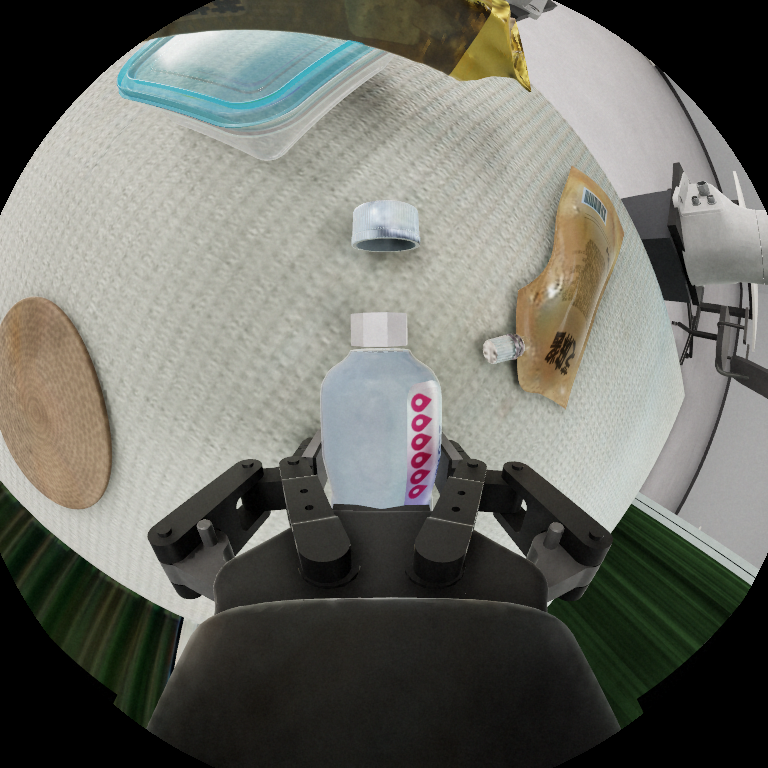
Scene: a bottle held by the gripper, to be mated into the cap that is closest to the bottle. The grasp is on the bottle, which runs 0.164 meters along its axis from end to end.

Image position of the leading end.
(379, 313)

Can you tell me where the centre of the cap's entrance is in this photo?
(385, 245)

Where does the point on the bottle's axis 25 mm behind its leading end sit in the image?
(379, 370)

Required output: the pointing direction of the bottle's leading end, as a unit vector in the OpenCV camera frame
[0.00, -0.98, -0.20]

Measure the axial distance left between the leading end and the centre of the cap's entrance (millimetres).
31.3

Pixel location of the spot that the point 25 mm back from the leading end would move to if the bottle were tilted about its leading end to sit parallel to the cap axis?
(379, 369)

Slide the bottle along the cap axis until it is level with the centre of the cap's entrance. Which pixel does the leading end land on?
(379, 243)

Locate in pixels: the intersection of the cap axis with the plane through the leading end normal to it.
(386, 313)

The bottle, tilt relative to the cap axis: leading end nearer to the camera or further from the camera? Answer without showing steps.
further

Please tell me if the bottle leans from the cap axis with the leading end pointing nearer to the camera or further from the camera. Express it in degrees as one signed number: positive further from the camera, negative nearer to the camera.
3.3

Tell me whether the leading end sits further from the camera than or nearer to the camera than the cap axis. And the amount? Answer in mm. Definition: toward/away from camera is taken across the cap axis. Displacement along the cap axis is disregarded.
4.0 mm nearer
